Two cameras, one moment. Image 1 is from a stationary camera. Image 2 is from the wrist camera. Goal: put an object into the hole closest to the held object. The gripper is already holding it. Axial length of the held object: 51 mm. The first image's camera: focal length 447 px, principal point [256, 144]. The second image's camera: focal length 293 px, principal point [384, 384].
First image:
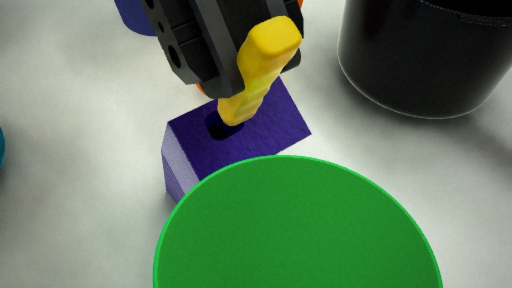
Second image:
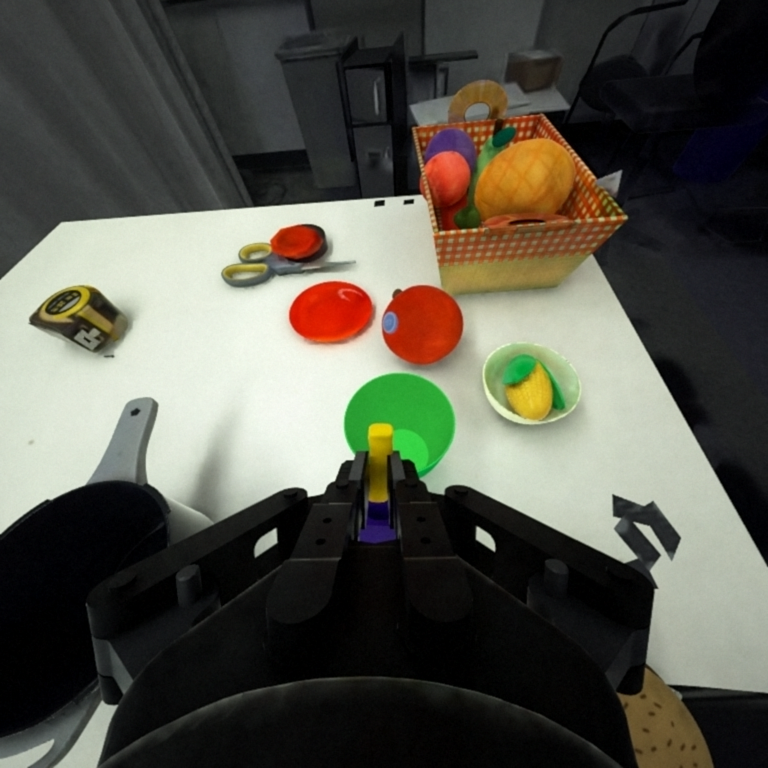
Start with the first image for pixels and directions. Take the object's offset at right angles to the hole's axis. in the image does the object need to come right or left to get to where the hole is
left

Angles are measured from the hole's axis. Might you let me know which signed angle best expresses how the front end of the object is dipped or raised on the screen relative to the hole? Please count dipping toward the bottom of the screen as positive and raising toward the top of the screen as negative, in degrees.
+5°

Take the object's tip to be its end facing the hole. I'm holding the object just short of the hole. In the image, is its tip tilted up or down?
Down

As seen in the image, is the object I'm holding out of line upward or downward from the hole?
upward

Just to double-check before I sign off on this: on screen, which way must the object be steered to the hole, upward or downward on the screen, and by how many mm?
Downward, 0.7 mm

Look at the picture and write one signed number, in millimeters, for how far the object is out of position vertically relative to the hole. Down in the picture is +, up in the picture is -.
-0.7 mm
